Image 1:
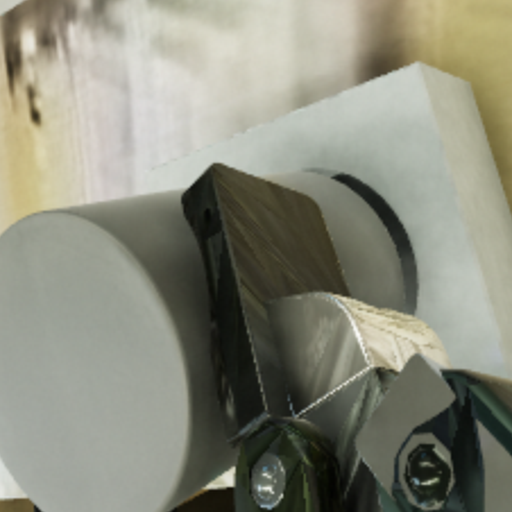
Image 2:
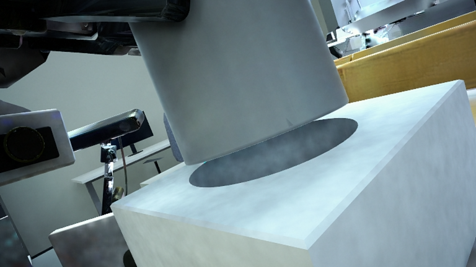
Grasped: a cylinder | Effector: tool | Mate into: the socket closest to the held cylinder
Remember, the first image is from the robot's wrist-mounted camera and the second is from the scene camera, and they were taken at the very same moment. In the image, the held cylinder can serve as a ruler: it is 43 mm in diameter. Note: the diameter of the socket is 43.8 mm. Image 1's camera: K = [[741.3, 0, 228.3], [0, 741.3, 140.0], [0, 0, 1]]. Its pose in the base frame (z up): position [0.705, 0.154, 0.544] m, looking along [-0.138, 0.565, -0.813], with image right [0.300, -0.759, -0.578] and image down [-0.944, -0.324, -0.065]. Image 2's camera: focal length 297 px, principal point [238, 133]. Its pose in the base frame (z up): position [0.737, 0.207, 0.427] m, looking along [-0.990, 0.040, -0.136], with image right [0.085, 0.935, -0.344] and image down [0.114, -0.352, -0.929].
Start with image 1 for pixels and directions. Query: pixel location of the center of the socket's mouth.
[313, 276]
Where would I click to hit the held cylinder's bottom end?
[303, 278]
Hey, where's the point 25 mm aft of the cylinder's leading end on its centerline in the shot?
[228, 308]
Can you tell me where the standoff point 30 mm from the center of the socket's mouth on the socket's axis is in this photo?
[227, 291]
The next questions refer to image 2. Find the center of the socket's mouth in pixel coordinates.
[269, 148]
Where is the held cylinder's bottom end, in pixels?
[265, 133]
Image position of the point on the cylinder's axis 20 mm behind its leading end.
[236, 61]
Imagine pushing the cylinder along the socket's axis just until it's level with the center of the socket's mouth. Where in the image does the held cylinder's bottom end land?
[270, 147]
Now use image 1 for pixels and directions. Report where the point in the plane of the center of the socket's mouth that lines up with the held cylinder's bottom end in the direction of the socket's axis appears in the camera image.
[312, 276]
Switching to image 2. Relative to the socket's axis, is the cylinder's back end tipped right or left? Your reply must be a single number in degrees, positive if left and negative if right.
2.0
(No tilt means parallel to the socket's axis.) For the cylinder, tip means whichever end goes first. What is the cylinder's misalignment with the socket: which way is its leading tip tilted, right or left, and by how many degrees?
Right, 2.0 degrees
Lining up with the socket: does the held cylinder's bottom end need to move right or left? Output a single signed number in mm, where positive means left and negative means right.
0.3
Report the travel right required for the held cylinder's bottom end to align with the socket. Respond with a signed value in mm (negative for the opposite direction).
-0.3
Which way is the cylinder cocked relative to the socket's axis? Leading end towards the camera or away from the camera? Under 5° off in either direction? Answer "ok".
Towards
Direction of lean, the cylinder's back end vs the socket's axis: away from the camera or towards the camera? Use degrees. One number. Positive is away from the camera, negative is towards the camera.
6.6
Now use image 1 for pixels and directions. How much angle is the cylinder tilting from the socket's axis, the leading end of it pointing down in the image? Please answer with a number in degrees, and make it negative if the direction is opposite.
-6.3
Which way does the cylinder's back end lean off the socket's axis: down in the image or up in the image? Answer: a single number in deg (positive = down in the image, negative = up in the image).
6.3
